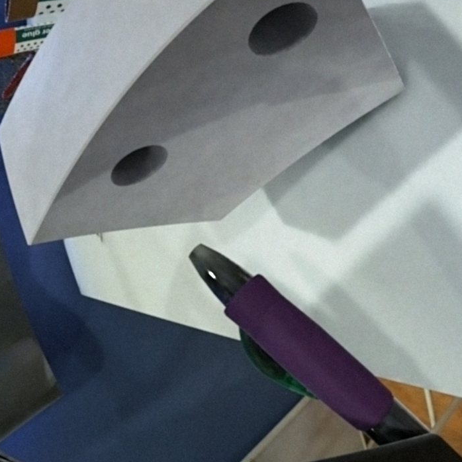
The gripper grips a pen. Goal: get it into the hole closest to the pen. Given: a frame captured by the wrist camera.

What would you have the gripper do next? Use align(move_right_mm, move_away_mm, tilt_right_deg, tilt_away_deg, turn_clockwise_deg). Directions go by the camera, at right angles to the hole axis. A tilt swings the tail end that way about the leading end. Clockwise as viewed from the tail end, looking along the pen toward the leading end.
align(-2.6, 5.3, -17, 1, 0)
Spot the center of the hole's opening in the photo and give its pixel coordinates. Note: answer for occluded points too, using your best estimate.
(139,166)
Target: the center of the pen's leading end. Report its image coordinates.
(195,250)
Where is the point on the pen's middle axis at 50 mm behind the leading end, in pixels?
(361,402)
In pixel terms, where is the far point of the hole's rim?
(146,179)
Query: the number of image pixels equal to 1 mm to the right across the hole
4.0
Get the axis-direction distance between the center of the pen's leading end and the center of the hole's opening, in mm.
29.0 mm
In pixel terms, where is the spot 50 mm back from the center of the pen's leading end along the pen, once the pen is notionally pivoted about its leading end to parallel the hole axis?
(311,445)
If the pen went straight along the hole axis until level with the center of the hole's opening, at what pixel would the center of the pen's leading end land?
(144,151)
